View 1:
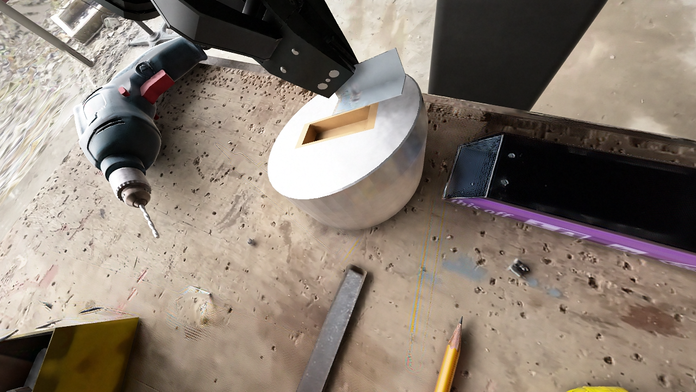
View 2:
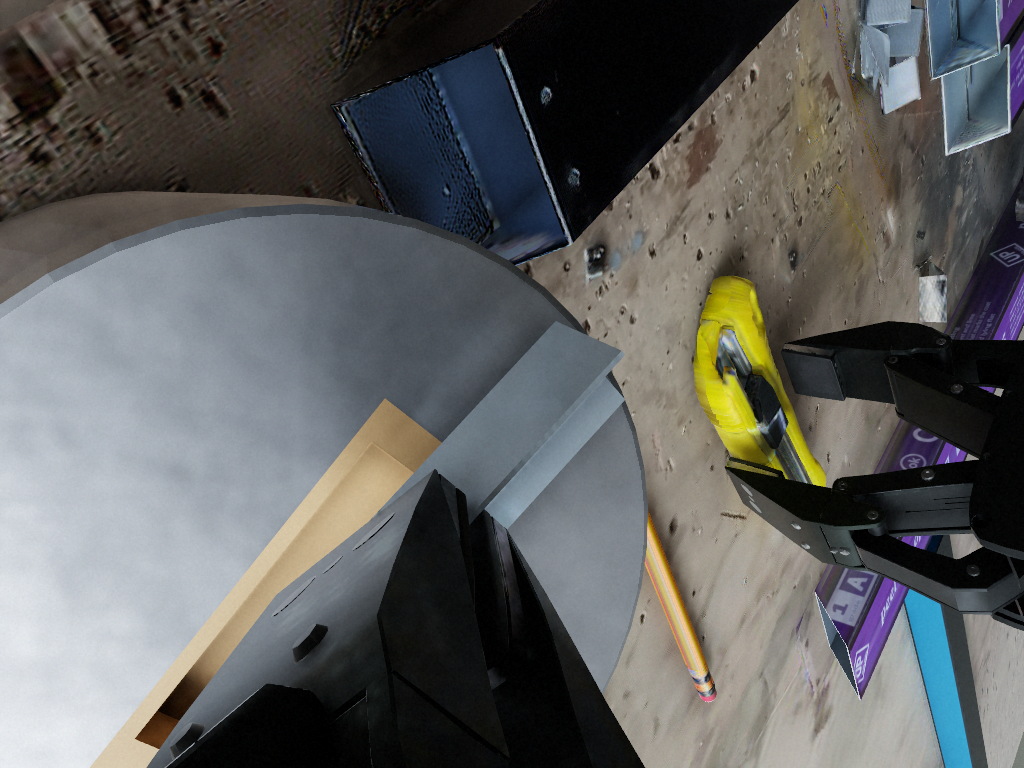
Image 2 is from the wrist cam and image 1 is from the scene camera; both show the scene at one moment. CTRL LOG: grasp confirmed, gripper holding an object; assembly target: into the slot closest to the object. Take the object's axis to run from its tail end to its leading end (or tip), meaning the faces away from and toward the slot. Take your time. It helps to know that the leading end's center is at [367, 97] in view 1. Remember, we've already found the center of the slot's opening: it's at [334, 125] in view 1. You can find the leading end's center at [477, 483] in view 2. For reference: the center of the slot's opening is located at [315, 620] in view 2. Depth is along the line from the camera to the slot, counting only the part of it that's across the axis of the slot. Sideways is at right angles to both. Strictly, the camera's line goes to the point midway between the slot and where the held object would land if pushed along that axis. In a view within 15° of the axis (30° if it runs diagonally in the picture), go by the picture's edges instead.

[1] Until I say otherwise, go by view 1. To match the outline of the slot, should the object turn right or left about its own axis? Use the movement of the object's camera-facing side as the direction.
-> Right

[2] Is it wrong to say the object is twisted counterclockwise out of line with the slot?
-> Yes

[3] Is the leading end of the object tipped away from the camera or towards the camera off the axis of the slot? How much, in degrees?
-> Towards, 2°

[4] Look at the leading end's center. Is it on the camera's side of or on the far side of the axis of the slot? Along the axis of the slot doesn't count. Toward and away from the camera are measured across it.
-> Camera's side
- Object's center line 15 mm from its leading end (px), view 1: [355, 75]
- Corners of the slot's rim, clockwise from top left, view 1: [309, 124], [370, 105], [365, 127], [301, 144]
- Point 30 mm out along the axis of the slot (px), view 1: [310, 90]
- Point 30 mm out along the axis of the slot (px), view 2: [382, 741]
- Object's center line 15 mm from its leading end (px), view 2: [524, 527]
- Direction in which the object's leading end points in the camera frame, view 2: [-0.43, -0.27, 0.86]
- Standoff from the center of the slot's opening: 13 mm
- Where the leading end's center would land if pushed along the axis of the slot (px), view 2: [441, 453]
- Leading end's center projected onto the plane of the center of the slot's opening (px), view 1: [374, 113]

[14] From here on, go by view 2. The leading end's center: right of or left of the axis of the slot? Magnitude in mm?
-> Right, 30 mm

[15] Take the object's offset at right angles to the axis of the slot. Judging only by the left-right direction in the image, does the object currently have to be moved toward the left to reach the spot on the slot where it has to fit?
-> Yes

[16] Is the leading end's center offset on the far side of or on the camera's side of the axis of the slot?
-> Camera's side

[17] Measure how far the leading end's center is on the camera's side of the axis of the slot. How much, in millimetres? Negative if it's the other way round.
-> 8

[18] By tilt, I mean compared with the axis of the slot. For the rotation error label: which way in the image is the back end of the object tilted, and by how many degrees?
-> Left, 2°
